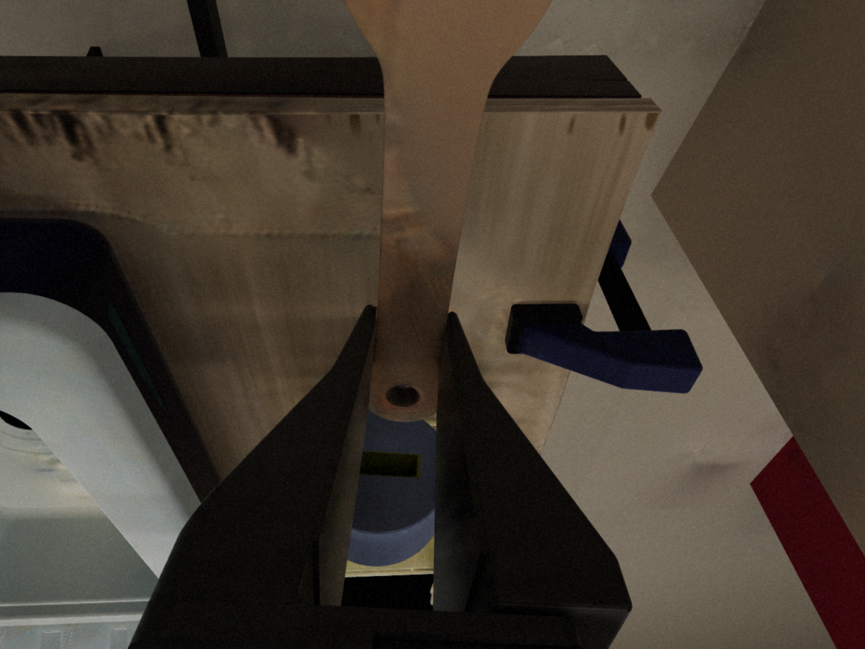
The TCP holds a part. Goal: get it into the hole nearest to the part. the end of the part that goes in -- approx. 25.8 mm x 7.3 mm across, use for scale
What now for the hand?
Move the part 6 mm left and 7 mm away from the camera. Then slide it straight in.
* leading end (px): (401, 413)
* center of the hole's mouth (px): (380, 463)
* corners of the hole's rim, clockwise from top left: (345, 450), (417, 455), (416, 477), (341, 472)
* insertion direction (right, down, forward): [-0.09, 0.71, 0.70]
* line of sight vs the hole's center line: 30.6°
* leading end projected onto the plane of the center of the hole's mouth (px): (395, 480)
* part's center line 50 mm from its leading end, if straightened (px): (411, 293)
